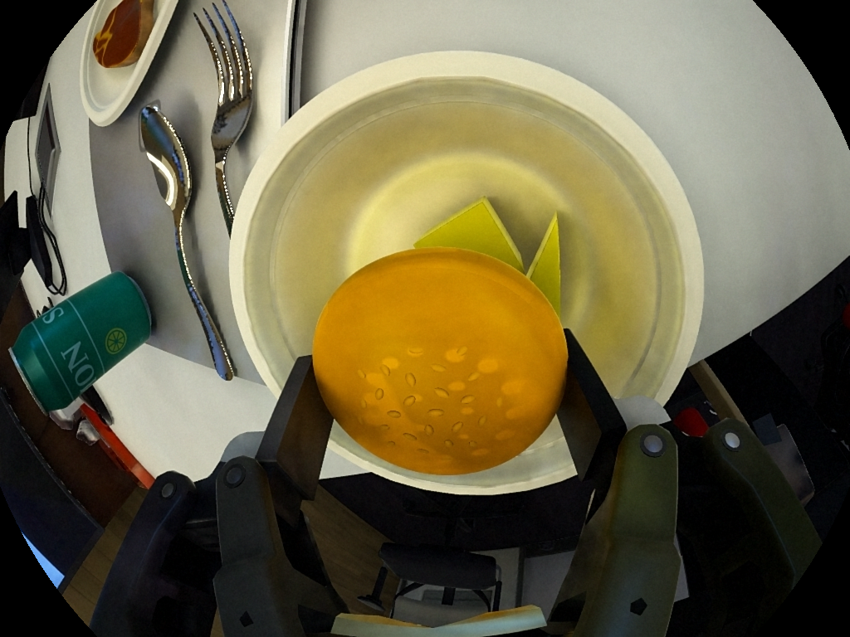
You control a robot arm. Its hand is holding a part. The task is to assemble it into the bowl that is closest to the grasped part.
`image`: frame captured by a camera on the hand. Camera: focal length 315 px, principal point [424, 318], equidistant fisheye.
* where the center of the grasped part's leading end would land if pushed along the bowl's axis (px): [440, 359]
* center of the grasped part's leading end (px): [437, 369]
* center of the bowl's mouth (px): [443, 350]
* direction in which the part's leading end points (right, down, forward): [0.20, -0.38, 0.90]

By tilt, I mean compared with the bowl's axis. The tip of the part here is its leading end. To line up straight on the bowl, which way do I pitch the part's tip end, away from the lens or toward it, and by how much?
Toward the lens, 6°

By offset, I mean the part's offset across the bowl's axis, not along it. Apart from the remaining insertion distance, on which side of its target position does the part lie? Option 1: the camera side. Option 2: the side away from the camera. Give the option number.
2

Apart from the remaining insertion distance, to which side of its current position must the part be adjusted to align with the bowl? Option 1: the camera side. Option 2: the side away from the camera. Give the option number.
1
